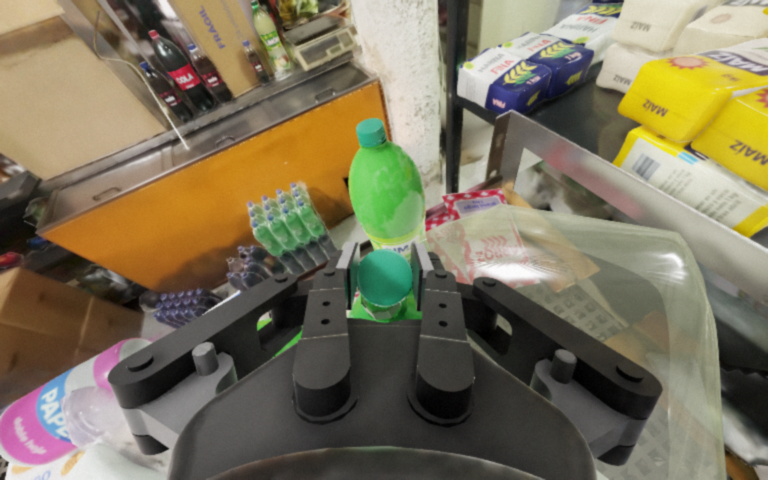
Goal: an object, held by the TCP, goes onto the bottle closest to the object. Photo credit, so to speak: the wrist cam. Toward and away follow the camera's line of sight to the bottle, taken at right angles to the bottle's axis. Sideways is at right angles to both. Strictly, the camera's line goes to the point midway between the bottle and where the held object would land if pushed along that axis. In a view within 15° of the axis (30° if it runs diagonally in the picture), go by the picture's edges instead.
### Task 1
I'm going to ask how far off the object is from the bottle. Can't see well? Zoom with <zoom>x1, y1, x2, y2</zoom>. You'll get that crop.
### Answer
<zoom>340, 240, 440, 340</zoom>
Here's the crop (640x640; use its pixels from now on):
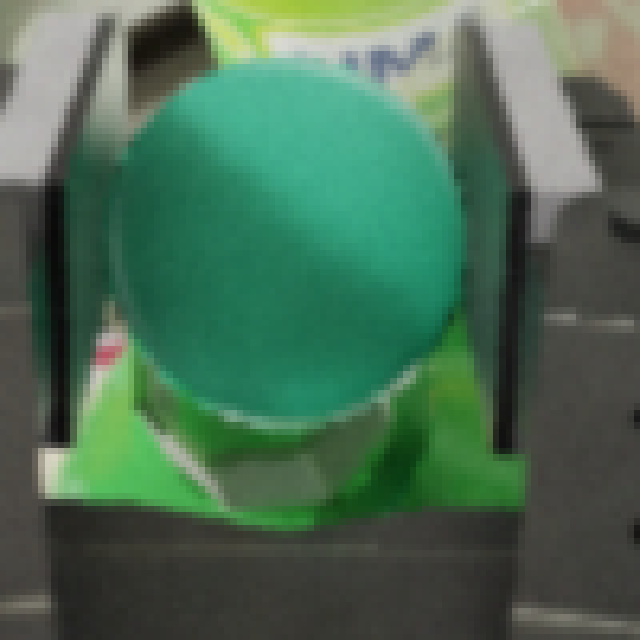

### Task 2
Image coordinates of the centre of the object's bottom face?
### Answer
[287, 253]

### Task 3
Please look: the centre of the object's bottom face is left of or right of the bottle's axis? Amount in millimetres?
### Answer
6.8 mm right

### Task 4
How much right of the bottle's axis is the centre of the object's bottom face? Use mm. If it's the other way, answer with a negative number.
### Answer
6.8

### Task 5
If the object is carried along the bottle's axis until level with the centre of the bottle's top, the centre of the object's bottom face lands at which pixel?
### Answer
[323, 341]

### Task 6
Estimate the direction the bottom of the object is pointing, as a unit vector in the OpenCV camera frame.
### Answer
[0.01, 0.25, 0.97]

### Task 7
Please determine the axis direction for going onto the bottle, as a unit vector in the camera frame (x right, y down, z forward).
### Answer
[0.20, 0.58, 0.79]

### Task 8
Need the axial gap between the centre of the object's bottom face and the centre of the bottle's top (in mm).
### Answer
18.7

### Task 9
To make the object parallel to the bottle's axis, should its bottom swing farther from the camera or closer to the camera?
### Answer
Closer

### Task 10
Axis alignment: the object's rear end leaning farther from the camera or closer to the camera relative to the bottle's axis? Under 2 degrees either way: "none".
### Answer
Closer

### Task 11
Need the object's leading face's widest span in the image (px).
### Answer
347

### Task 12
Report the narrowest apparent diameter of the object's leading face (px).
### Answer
343

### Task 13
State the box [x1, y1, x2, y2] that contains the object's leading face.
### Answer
[115, 84, 459, 431]

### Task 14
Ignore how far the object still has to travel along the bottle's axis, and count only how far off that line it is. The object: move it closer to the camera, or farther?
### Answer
Farther

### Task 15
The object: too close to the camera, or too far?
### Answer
Too close

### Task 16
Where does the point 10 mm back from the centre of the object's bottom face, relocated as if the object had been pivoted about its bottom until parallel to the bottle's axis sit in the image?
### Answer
[264, 199]

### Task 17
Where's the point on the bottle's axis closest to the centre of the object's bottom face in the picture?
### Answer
[207, 259]

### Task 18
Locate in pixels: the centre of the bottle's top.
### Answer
[250, 345]

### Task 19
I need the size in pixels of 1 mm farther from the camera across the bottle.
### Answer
8.9
